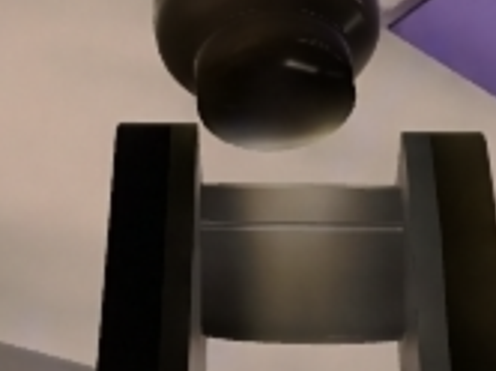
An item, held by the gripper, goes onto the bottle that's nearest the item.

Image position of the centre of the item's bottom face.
(302, 185)

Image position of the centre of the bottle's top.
(276, 101)

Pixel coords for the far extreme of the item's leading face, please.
(310, 187)

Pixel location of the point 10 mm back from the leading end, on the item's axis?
(304, 295)

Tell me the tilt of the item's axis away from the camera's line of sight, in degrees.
89

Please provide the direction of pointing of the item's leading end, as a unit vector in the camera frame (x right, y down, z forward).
[0.01, -0.97, 0.24]

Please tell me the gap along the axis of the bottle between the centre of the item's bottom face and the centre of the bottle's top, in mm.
9.8

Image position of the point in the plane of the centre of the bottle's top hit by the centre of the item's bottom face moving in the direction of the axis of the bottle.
(292, 104)

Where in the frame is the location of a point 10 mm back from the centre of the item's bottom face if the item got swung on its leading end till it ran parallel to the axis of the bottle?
(314, 278)

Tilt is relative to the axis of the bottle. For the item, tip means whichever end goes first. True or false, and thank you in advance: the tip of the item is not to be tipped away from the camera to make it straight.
False

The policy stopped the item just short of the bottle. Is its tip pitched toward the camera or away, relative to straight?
Its tip is pitched toward the camera.

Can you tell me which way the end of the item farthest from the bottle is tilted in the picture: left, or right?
Left

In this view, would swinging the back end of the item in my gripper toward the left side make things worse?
Yes

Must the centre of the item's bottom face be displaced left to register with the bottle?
yes

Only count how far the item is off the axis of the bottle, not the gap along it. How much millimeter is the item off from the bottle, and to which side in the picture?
1.6 mm to the right

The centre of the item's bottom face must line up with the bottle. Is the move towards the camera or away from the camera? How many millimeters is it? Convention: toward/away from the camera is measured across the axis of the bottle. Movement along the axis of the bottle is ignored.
0.7 mm towards

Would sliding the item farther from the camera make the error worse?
Yes
